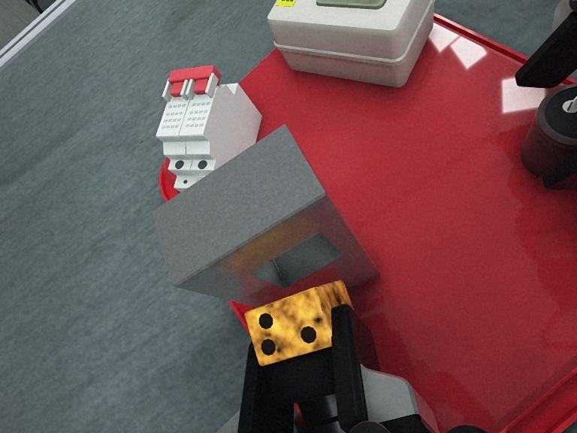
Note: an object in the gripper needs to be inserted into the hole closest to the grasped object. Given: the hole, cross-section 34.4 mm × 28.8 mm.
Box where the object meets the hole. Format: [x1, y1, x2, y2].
[150, 83, 500, 433]
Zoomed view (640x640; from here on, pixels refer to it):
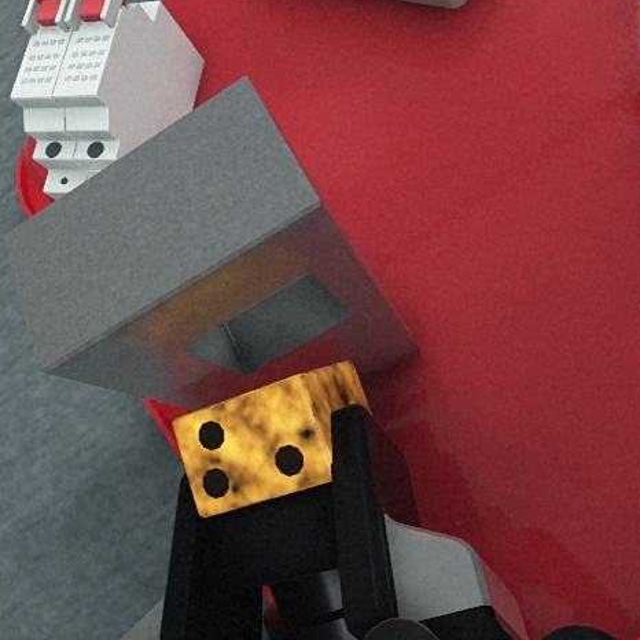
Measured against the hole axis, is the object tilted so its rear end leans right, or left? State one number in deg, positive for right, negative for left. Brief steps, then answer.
Leading end at [267, 387]
30 mm back along its center line: [319, 539]
If it were straight, that would be at [335, 536]
The difference has a component of 18.1 px left
At about 5.41 px/mm, that's 18.1 / 5.41 = 3.3 mm
Its rear end leans asin(3.3 / 30) = 6° that way, so its leading end points right
Answer: -6
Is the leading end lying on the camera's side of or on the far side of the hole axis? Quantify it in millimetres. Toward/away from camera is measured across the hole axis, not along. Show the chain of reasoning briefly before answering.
Leading end at [267, 387], hole at [273, 330]
Gap along the axis ≈ 9.9 mm
Pushed straight in, it lands at [248, 344]
Its miss has a component of 2.2 px away from the camera
Scale that way ≈ 1.68 px/mm
Offset = 2.2 / 1.68 = 1.3 mm
Answer: 1.3 mm to the far side
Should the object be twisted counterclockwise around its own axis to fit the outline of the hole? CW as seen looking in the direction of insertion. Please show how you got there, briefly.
Across its leading end, its midline runs from [210, 408] to [329, 365]
Matched to the hole, that would run from [206, 409] to [332, 364]
So it's rolled about 9° counterclockwise
Answer: no
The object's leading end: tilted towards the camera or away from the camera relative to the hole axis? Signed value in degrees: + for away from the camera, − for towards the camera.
-15
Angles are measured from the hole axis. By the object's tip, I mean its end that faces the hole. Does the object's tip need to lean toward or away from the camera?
It needs to lean away from the camera.
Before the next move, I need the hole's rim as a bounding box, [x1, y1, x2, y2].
[178, 270, 352, 376]
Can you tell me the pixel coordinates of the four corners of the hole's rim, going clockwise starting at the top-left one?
[178, 348], [309, 270], [352, 315], [246, 376]
